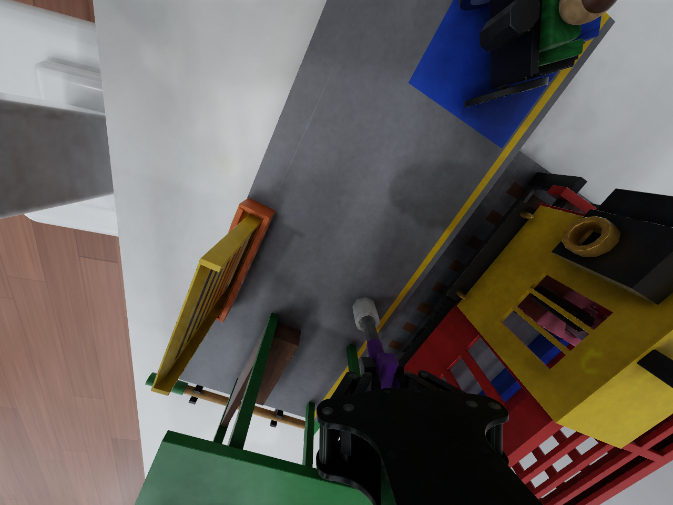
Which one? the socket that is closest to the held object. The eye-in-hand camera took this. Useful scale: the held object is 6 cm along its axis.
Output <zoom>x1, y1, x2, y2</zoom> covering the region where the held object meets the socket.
<zoom>310, 270, 410, 370</zoom>
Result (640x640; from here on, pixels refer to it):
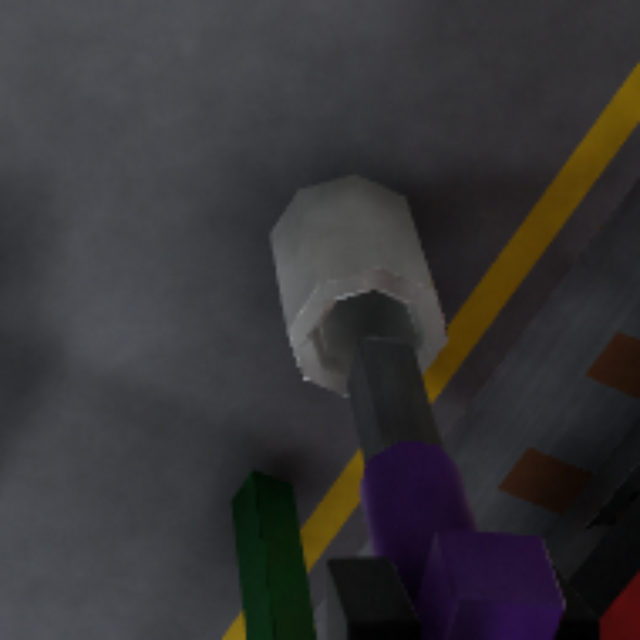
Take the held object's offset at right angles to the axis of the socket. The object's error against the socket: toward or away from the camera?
Toward
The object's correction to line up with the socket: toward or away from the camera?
Away
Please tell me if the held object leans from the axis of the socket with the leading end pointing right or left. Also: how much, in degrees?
0 degrees
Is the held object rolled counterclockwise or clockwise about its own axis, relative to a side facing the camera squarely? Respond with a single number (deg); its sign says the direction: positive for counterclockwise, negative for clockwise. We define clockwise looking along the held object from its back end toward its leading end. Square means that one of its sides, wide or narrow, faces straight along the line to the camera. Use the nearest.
-23
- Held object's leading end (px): (376, 352)
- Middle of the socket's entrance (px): (368, 336)
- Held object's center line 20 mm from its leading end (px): (402, 455)
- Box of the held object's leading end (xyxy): [347, 330, 405, 373]
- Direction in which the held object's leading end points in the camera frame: [-0.05, -0.39, 0.92]
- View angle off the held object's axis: 40 degrees
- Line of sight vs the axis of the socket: 39 degrees
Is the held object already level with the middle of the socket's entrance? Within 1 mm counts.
No
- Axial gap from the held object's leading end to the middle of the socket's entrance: 6.9 mm
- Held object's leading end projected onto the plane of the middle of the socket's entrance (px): (368, 320)
